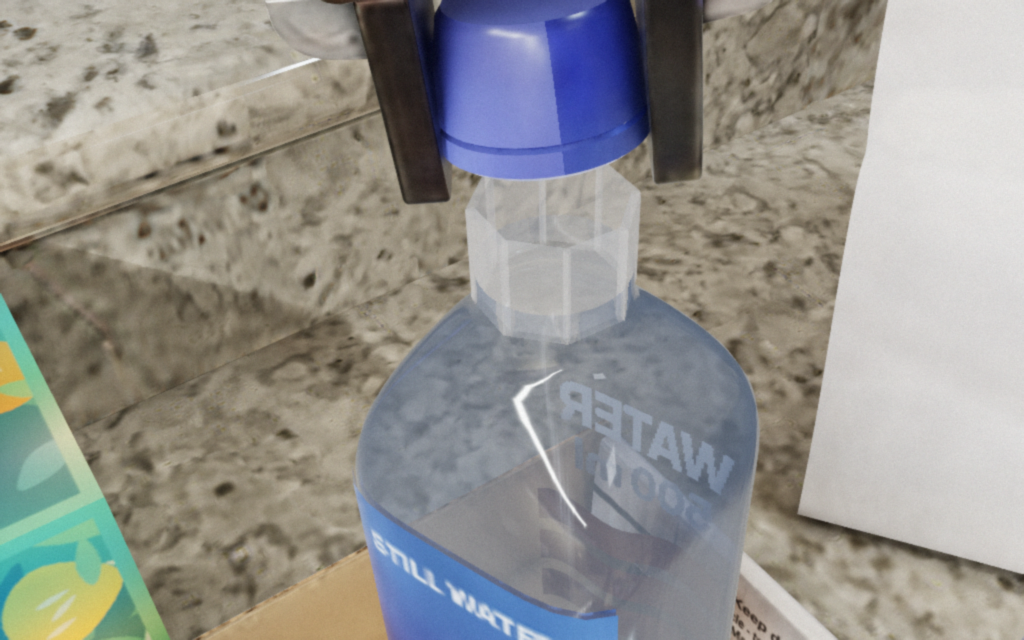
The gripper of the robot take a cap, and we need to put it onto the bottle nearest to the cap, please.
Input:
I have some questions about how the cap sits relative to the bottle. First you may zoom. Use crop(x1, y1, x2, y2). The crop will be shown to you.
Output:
crop(320, 0, 760, 440)
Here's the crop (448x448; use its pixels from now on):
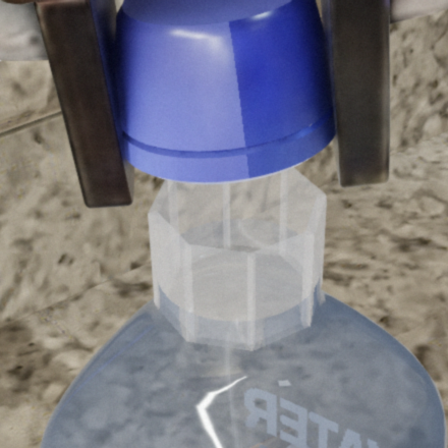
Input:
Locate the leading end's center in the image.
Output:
[230, 139]
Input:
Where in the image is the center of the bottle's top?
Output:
[237, 204]
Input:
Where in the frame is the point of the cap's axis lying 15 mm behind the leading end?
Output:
[218, 40]
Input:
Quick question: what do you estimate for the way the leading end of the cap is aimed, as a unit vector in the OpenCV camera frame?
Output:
[0.12, 0.83, 0.55]
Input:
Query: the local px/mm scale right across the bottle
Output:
6.9
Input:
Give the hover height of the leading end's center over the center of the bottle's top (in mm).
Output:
7 mm
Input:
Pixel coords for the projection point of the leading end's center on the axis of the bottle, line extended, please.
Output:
[237, 166]
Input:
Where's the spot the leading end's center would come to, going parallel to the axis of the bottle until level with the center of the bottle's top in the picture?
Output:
[230, 176]
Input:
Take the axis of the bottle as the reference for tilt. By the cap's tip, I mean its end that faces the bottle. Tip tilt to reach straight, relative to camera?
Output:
8° away from the camera.
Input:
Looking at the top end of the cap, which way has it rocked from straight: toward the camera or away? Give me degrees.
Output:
Away from the camera, 8°
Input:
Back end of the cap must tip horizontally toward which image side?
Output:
Right
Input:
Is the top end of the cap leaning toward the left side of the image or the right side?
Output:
Left side
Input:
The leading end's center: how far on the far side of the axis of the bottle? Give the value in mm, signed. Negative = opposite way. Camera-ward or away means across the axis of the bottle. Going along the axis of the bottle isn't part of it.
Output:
+7
